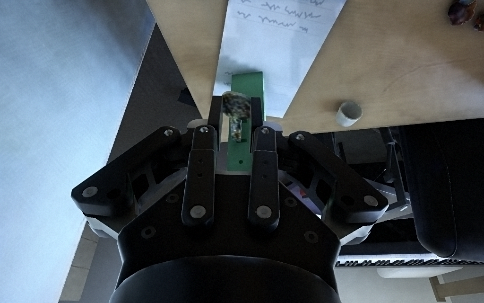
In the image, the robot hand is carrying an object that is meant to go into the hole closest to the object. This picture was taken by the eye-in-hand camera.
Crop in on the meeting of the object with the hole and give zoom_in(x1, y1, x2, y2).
zoom_in(200, 80, 300, 180)
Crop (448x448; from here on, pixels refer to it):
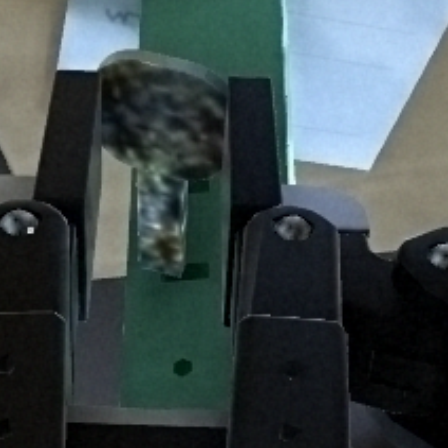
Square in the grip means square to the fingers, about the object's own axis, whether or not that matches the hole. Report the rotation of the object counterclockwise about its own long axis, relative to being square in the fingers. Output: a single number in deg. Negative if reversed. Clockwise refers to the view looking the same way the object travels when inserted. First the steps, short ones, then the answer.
Across its leading end, its midline runs from [140, 261] to [183, 271]
Square in the fingers, that would run from [139, 265] to [183, 267]
So it's rolled about 14° clockwise
So: -14
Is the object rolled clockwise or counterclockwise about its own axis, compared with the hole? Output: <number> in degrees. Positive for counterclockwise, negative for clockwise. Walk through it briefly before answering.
Across its leading end, its midline runs from [140, 261] to [183, 271]
Matched to the hole, that would run from [139, 266] to [183, 267]
So it's rolled about 15° clockwise
So: -15
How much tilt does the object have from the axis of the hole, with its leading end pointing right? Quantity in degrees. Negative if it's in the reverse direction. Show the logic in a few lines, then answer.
Leading end at [161, 266]
50 mm back along its center line: [165, 78]
If it were straight, that would be at [103, 81]
The difference has a component of 59.8 px right
At about 6.45 px/mm, that's 59.8 / 6.45 = 9.3 mm
Its rear end leans asin(9.3 / 50) = 11° that way, so its leading end points left
So: -11
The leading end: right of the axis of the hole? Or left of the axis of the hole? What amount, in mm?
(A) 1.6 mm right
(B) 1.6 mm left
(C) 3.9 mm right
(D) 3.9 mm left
D
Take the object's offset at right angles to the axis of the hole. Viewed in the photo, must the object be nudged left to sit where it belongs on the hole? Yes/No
No
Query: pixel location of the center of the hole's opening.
[184, 272]
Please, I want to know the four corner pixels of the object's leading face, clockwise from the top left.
[142, 255], [185, 265], [180, 278], [138, 267]
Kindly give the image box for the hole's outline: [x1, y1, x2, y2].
[160, 261, 208, 282]
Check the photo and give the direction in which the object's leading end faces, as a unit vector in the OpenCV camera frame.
[-0.03, 0.54, 0.84]
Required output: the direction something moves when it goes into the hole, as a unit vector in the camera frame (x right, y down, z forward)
[0.16, 0.53, 0.83]
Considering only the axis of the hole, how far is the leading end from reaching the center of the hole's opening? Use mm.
2.7 mm
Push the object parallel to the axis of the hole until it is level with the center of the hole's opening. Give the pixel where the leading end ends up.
[164, 274]
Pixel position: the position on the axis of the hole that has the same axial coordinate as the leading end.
[182, 264]
